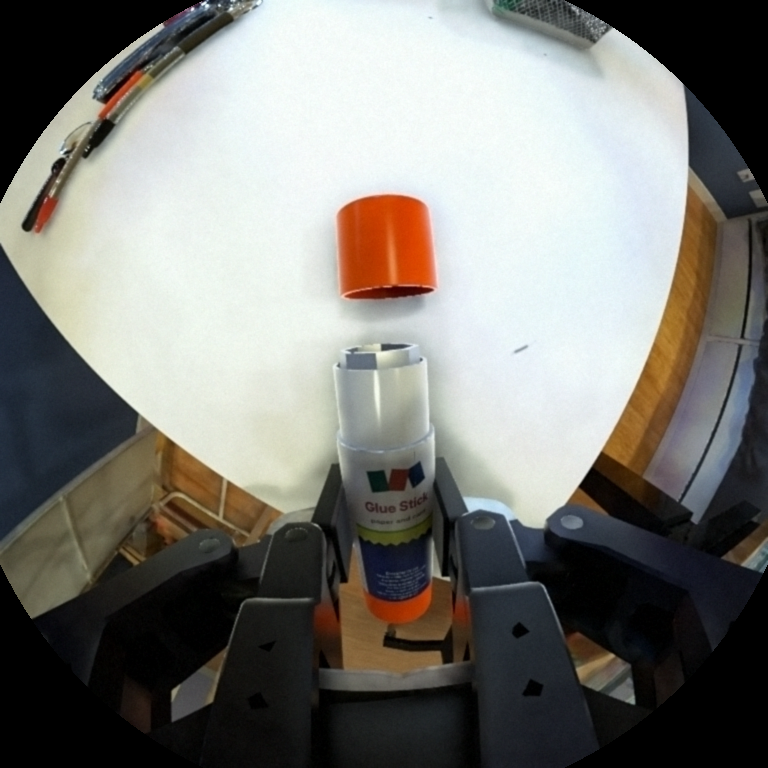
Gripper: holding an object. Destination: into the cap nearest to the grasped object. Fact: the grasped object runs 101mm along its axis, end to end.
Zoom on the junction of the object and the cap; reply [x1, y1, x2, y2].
[290, 240, 680, 630]
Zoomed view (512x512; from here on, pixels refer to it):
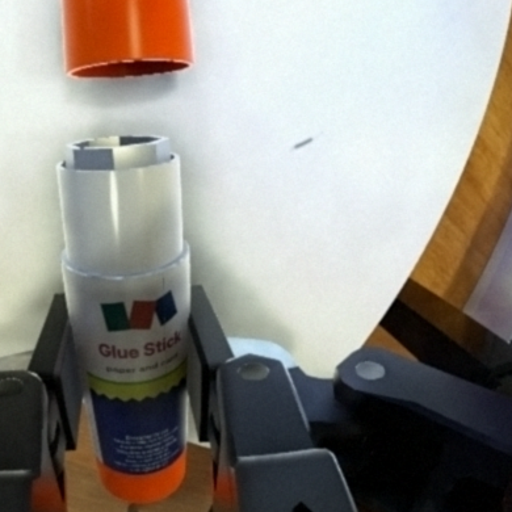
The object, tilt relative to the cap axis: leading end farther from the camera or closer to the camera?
Closer
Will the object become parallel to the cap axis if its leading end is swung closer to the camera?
No
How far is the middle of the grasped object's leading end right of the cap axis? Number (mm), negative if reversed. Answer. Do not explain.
-4.0
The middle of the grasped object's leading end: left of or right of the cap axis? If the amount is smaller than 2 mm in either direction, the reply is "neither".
Left
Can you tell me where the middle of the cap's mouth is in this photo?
[130, 69]
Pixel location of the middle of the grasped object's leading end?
[116, 141]
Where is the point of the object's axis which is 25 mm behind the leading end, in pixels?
[125, 258]
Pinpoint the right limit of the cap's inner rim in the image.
[189, 66]
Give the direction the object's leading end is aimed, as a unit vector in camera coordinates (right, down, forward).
[-0.07, -0.97, -0.23]
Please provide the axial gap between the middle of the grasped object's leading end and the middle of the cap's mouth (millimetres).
14.9
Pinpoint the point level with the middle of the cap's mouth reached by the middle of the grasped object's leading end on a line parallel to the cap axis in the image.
[110, 67]
